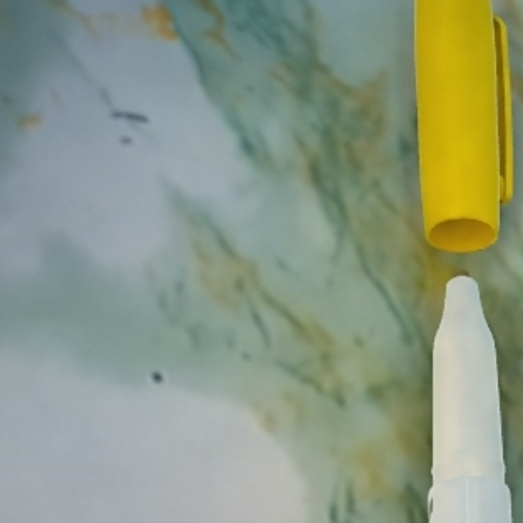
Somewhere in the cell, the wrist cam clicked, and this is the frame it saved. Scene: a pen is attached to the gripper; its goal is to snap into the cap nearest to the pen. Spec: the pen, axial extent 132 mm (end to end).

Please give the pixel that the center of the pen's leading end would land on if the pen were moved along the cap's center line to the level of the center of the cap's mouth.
[459, 213]
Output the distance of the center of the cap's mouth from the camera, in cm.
14.2 cm
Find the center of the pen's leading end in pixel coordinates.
[461, 269]
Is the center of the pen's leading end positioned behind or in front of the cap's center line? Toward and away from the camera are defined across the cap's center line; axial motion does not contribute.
In front
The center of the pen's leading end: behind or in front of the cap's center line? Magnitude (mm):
In front, 6.1 mm
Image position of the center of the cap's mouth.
[462, 235]
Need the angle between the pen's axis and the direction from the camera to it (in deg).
54°
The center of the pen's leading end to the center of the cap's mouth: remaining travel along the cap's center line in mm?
8.5 mm
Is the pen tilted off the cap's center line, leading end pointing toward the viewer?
No
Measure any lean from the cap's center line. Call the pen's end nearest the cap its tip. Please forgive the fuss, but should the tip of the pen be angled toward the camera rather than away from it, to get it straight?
Yes
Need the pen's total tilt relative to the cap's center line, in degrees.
8°
